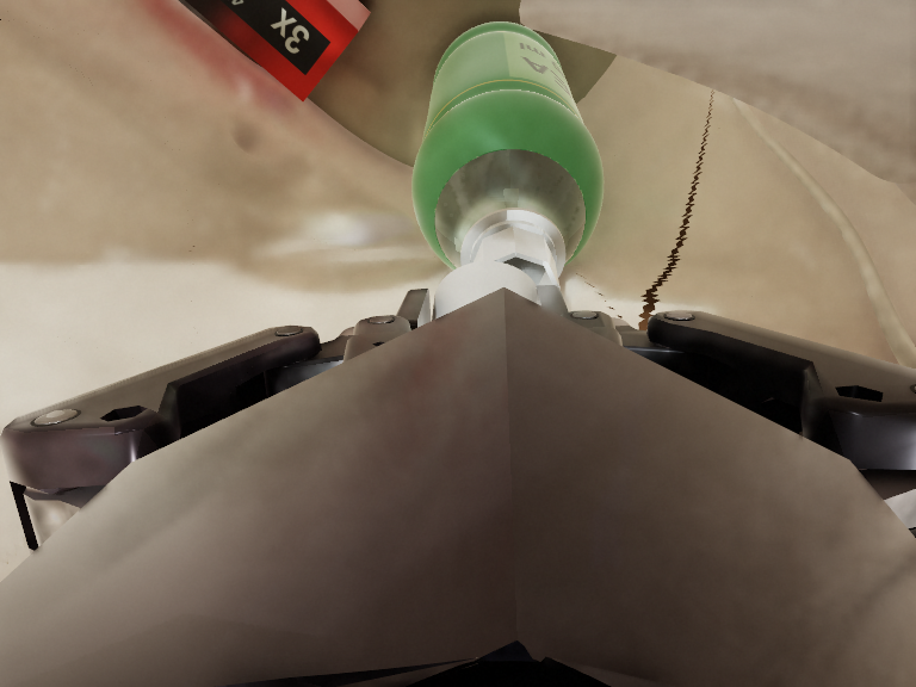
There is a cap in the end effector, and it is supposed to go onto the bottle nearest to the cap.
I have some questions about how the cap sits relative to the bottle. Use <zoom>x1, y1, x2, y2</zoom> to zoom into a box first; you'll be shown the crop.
<zoom>360, 160, 610, 410</zoom>
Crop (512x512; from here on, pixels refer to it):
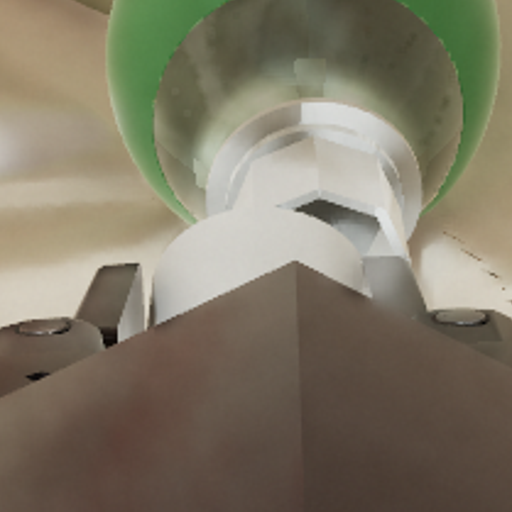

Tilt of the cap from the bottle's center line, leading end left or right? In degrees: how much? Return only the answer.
1° right

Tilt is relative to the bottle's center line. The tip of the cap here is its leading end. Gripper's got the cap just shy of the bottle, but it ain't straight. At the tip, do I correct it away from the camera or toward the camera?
Away

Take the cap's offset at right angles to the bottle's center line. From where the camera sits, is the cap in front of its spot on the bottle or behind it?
behind

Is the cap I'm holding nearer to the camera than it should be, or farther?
It's farther than it should be.
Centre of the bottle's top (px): (319,268)
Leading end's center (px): (261,296)
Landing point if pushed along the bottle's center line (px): (261,281)
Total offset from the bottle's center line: 8 mm
